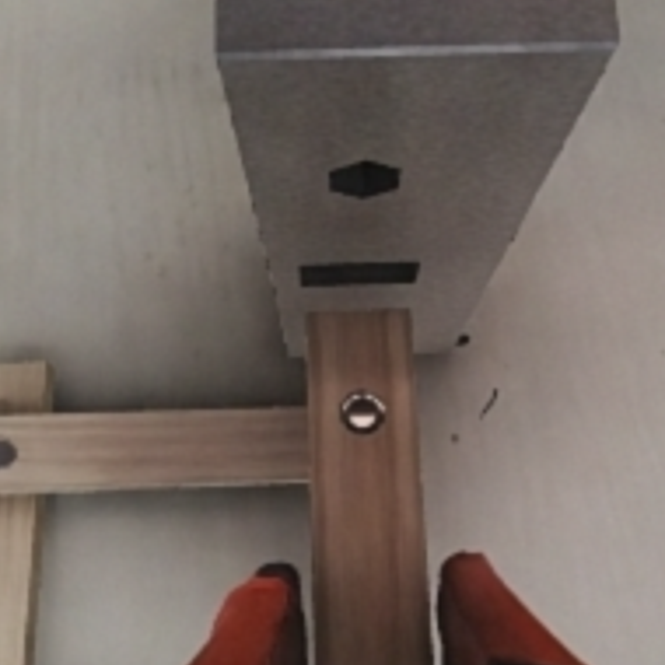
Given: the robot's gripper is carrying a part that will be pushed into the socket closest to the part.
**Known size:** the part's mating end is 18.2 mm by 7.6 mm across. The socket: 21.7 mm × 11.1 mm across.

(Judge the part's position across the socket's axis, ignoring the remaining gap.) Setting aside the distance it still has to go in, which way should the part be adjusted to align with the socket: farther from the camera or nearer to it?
Farther
